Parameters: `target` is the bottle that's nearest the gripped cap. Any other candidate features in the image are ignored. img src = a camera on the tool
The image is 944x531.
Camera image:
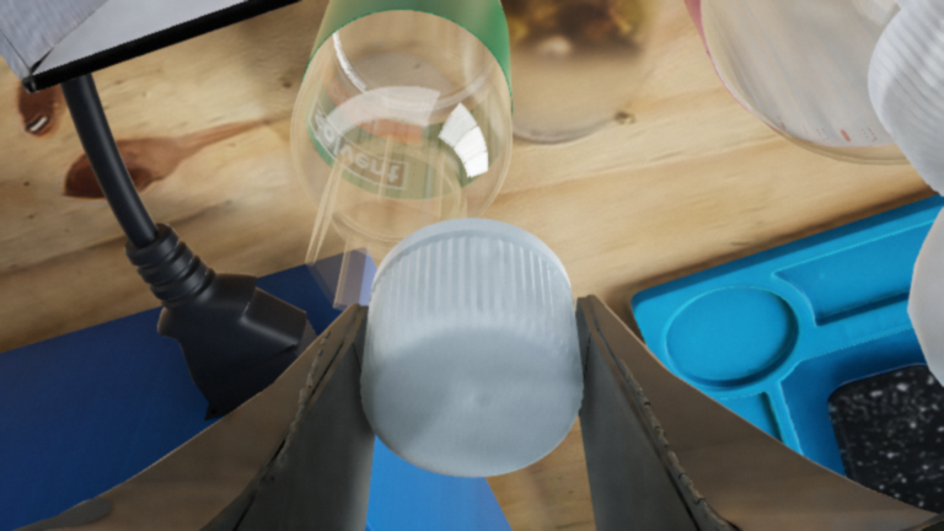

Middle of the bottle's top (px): (384, 264)
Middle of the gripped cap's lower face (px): (471, 302)
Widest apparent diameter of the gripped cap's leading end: 201 px
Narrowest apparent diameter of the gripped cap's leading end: 159 px
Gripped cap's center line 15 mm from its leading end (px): (471, 365)
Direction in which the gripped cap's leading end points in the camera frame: [0.00, -0.58, 0.82]
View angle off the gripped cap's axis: 38 degrees
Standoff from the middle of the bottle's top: 10.0 mm
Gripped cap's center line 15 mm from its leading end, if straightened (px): (470, 367)
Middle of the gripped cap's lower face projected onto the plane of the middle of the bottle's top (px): (471, 264)

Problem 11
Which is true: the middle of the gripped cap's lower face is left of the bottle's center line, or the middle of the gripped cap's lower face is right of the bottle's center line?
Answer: Right

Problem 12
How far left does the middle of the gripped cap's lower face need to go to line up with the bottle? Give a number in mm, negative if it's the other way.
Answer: 14.5

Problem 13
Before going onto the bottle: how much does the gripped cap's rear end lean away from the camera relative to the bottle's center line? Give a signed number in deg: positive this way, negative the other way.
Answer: -1
